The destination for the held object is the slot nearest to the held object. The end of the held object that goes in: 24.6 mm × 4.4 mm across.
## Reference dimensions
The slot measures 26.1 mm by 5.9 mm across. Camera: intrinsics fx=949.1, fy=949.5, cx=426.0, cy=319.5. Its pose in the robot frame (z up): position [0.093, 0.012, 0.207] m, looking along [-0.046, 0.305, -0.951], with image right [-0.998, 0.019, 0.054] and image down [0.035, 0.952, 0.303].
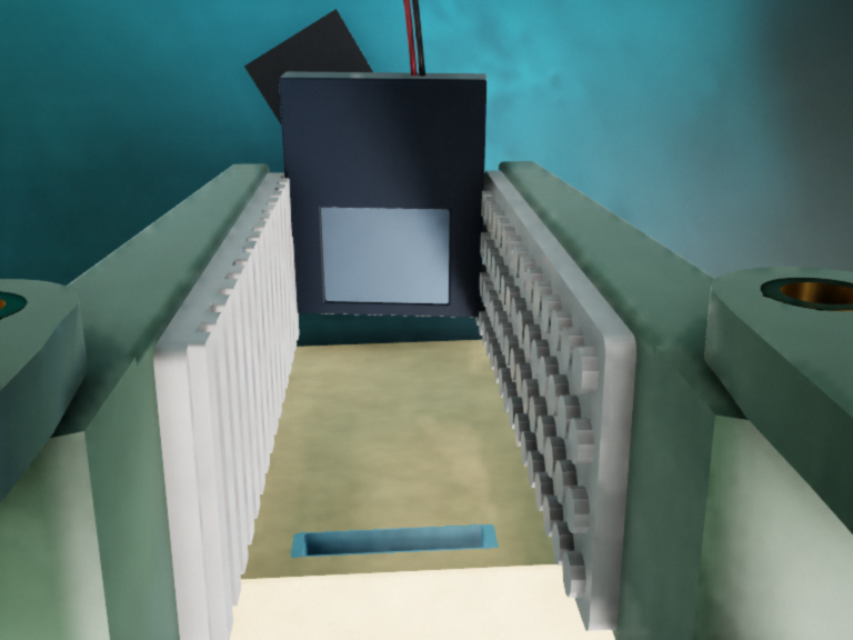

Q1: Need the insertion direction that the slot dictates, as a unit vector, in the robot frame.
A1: [0.00, 1.00, 0.00]
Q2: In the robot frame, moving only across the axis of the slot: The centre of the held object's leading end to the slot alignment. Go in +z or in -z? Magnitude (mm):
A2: 0 mm
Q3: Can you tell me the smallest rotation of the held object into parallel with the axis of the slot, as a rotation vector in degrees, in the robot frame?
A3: [7, 0, 1]
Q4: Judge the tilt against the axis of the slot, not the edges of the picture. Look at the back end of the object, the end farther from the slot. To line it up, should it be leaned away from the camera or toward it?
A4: Away
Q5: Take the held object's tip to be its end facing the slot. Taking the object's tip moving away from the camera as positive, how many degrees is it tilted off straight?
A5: 7°
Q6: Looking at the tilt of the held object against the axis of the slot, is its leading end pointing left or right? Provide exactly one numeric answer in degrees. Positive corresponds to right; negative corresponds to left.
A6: -1
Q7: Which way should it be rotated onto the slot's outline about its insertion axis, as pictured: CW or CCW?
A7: CCW
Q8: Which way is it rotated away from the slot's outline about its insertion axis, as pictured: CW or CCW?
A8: CW
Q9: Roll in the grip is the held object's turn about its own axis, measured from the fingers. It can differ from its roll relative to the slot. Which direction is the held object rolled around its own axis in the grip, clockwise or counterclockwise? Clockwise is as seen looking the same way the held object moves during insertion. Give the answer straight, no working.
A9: Clockwise
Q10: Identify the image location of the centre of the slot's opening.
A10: (394, 540)
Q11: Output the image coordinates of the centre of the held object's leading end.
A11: (388, 308)
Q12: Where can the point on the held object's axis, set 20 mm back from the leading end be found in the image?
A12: (385, 160)
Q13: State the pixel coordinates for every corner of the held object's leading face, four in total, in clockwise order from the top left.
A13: (299, 300), (480, 304), (480, 317), (293, 313)
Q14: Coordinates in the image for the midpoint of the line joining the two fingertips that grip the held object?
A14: (386, 257)
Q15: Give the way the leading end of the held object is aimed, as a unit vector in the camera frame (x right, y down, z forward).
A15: [0.00, 0.91, 0.41]
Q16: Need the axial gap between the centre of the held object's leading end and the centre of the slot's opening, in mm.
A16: 35 mm
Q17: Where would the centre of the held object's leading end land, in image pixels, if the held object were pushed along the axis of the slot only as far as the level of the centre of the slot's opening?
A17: (395, 538)
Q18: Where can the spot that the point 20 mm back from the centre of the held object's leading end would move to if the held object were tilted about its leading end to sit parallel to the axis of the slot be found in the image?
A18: (383, 157)
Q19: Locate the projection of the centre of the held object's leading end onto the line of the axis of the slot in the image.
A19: (386, 309)
